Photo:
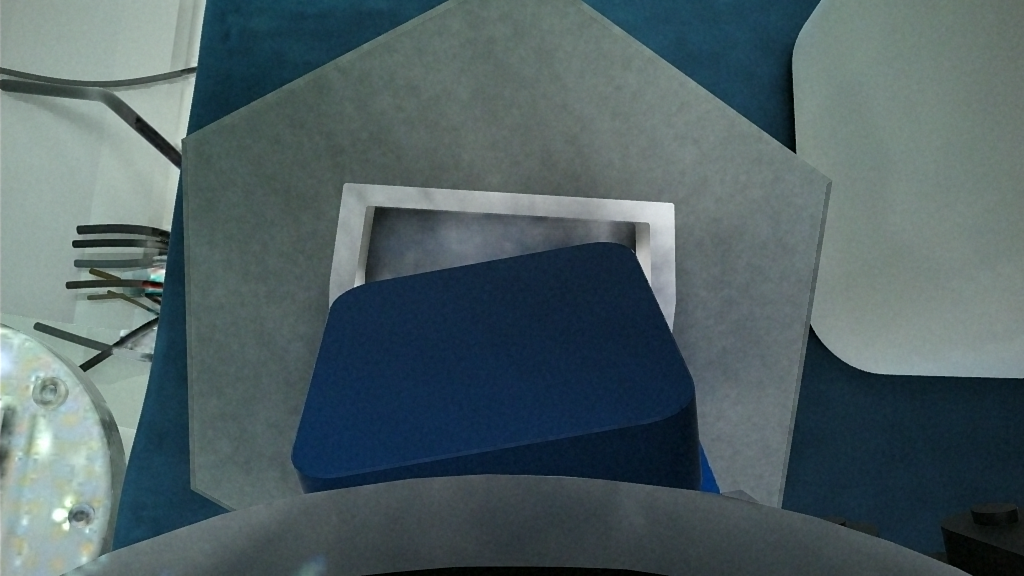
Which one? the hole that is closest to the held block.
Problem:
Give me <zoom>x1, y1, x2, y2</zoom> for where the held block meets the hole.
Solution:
<zoom>240, 40, 750, 550</zoom>
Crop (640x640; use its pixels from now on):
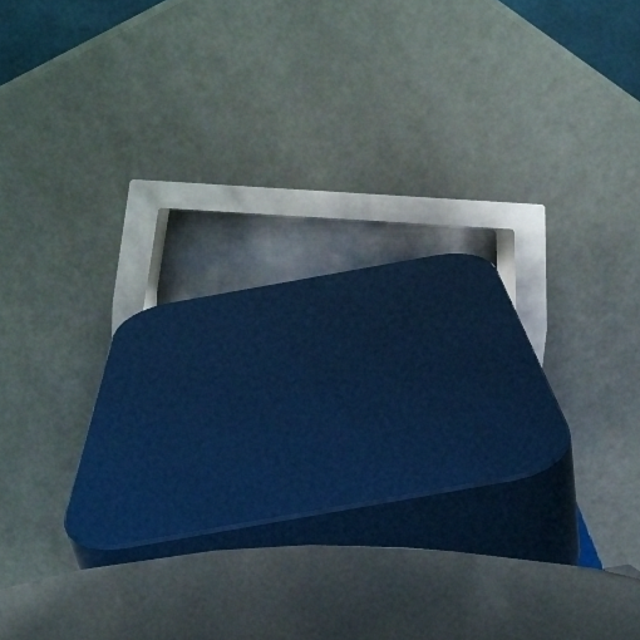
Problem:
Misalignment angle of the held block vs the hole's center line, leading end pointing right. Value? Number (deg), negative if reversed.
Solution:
-1
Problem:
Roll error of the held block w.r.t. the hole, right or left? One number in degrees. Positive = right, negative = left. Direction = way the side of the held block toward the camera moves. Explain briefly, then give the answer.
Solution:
Across its leading end, its midline runs from (150, 452) to (513, 388)
Matched to the hole, that would run from (144, 414) to (512, 426)
So it's rolled about 14° left
Answer: -14
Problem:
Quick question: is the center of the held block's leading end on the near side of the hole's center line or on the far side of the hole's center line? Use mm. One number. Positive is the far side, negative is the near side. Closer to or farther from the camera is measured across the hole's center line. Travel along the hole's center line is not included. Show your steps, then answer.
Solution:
Leading end at (331, 420), hole at (327, 377)
Gap along the axis ≈ 10.3 mm
Pushed straight in, it lands at (329, 401)
Its miss has a component of 23.9 px to the far side
Scale that way ≈ 5.22 px/mm
Offset = 23.9 / 5.22 = 4.6 mm
Answer: 4.6
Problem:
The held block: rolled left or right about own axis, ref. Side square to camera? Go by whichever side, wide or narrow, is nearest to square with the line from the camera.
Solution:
left
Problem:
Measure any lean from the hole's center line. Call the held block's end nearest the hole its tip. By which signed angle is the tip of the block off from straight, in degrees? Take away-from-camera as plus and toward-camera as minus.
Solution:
-13°
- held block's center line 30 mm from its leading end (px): (342, 530)
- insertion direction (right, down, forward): [-0.03, -0.24, 0.97]
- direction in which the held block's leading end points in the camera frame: [-0.06, -0.45, 0.89]
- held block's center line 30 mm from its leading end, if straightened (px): (335, 490)
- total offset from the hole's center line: 4.6 mm
